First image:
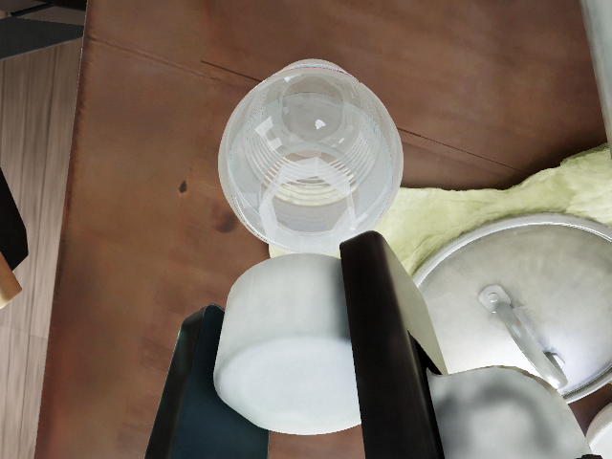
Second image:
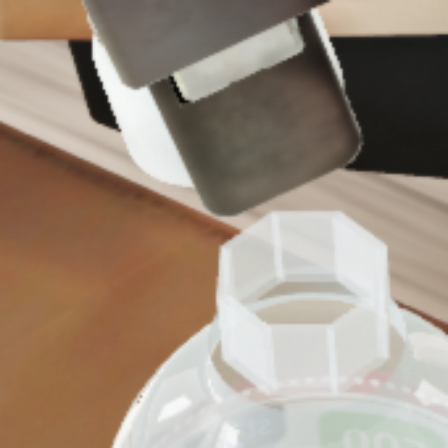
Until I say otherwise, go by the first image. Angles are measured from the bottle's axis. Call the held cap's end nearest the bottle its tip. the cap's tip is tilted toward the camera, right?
yes
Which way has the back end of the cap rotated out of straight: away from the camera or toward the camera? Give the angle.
Away from the camera, 13.3°
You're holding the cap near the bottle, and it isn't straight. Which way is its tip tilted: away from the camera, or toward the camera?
toward
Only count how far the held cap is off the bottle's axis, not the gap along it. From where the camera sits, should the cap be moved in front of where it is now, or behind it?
in front
